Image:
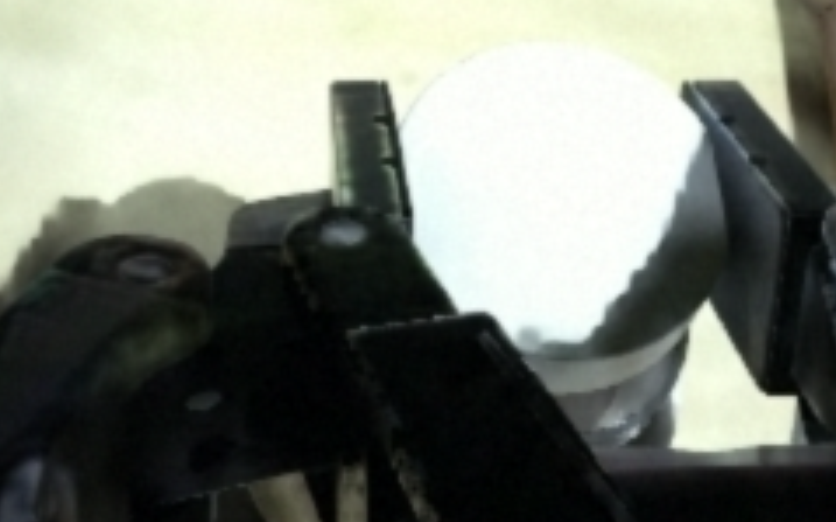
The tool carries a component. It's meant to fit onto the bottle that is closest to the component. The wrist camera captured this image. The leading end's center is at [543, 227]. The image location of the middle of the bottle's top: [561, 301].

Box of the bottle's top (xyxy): [426, 168, 693, 448]
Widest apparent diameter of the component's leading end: 339 px
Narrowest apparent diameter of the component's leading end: 303 px
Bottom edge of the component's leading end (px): [558, 393]
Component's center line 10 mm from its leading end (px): [557, 194]
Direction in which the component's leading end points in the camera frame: [-0.02, 0.52, 0.86]
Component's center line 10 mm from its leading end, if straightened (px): [573, 201]
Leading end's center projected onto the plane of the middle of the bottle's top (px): [521, 247]

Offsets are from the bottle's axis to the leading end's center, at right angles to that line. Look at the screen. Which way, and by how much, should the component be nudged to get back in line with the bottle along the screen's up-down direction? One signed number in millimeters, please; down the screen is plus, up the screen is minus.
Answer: +6.7 mm

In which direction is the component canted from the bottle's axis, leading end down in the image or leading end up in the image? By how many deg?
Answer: 5 deg down

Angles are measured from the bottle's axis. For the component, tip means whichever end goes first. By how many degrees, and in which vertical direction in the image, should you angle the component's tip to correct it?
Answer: 5° up

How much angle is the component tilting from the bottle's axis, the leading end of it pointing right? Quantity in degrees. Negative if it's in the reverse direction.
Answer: 10
